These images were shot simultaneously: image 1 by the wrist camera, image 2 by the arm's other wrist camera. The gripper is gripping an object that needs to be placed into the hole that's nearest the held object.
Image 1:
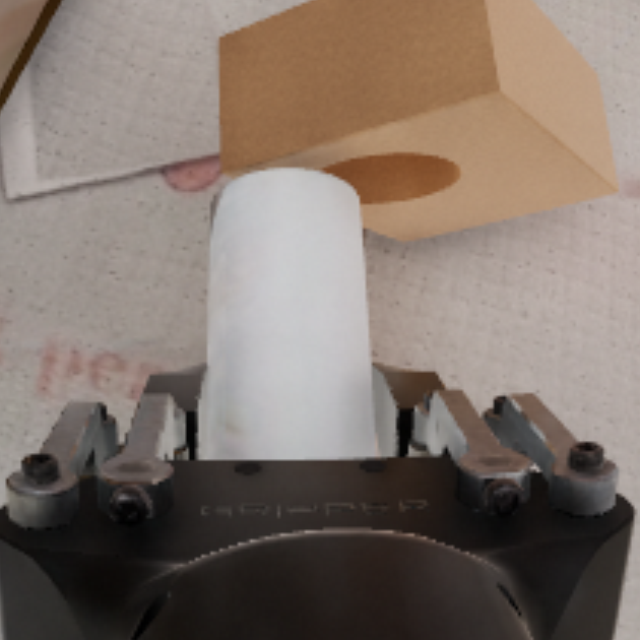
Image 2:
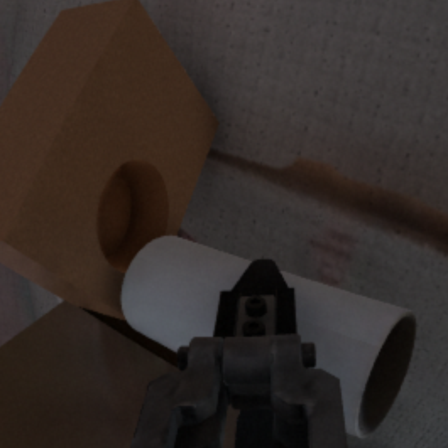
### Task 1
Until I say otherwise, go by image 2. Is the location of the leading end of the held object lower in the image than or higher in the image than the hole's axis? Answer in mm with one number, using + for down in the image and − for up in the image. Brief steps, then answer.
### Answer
Leading end at [161, 285], hole at [135, 216]
Gap along the axis ≈ 7.6 mm
Pushed straight in, it lands at [146, 282]
Its miss has a component of 62.6 px down in the image
Scale that way ≈ 2.49 px/mm
Offset = 62.6 / 2.49 = 25.1 mm
Answer: 25.1

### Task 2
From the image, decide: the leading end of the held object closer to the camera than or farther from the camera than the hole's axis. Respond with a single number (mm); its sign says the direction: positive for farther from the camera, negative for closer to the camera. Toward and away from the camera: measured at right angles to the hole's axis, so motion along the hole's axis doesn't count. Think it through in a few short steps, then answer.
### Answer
Image 2: leading end at [161, 285], hole at [135, 216]
Image 1: leading end at [285, 207], hole at [384, 180]
Let g be the gap along the axis, d the offset away from image 2's camera, and s the offset downward in image 2
s ≈ 25.2 mm
In image 2 it looks 13.8 mm out along the axis: 0.79 g + 0.62 d - 0.05 s = 13.8
In image 1 it looks -28.4 mm across the axis (right is positive): -0.69 d - 0.72 s = -28.4
Solving: g = 7.4 mm, d = 14.9 mm
Answer: 14.9

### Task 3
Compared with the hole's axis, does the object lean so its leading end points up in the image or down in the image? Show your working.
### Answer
Leading end at [161, 285]
50 mm back along its center line: [261, 327]
If it were straight, that would be at [275, 308]
The difference has a component of 19.1 px down in the image
At about 2.8 px/mm, that's 19.1 / 2.8 = 6.8 mm
Its rear end leans asin(6.8 / 50) = 8° that way, so its leading end points up in the image
Answer: up

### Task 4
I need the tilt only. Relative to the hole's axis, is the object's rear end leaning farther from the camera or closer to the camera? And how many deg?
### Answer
closer, 9 degrees
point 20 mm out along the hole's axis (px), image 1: [389, 248]
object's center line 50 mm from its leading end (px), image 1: [289, 377]
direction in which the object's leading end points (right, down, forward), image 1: [0.01, -0.84, 0.54]
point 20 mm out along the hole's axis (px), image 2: [178, 222]
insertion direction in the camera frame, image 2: [-0.89, -0.07, 0.45]
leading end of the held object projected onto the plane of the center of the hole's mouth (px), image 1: [283, 181]

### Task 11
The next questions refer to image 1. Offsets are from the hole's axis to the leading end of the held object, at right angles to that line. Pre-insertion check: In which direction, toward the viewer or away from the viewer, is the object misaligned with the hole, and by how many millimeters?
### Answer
Toward the viewer, 5.0 mm

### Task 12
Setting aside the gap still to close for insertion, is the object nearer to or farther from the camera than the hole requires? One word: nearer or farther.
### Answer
nearer

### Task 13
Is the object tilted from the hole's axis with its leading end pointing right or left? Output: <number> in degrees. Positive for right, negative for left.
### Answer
0

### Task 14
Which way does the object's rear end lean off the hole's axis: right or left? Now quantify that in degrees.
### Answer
0 degrees
